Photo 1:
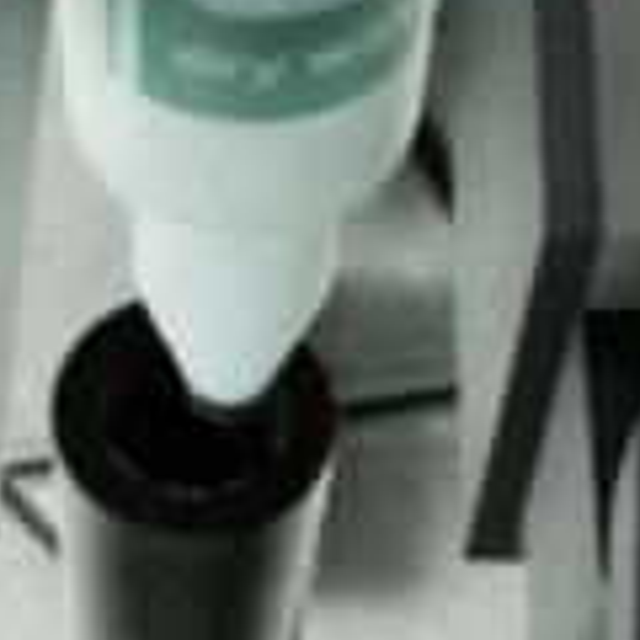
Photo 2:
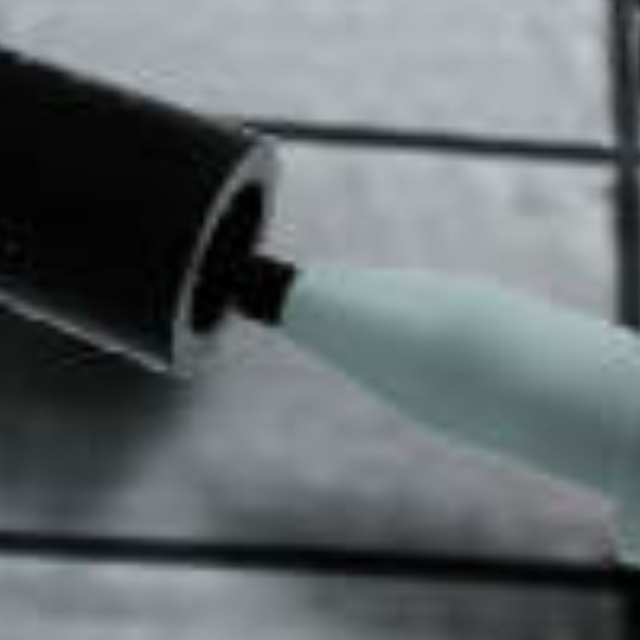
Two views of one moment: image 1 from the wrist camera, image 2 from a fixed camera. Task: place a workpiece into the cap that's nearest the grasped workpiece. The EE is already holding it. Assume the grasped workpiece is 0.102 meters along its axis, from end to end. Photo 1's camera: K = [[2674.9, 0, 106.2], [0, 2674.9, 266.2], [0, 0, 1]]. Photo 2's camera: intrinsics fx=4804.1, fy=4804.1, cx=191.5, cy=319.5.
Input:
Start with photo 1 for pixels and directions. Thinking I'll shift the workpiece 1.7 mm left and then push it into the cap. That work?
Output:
Yes. It's already straight, so go ahead.
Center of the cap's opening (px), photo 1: (194, 408)
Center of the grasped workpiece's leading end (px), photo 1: (226, 394)
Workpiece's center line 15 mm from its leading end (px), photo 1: (234, 241)
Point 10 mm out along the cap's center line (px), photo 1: (199, 309)
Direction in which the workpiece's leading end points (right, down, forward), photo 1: [0.01, 0.54, 0.84]
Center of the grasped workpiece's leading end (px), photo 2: (247, 283)
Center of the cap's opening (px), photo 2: (226, 257)
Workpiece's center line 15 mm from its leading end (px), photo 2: (473, 364)
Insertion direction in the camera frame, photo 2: [-0.90, -0.35, 0.26]
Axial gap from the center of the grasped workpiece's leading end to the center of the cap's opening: 2.2 mm
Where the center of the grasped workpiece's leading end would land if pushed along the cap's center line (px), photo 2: (215, 271)
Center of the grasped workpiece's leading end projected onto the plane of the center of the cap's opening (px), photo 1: (224, 414)
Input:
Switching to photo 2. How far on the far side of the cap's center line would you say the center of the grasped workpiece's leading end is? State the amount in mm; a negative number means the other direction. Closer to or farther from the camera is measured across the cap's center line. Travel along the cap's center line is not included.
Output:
-1.4
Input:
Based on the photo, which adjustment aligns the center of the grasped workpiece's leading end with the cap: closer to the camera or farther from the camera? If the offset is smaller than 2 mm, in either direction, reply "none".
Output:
none
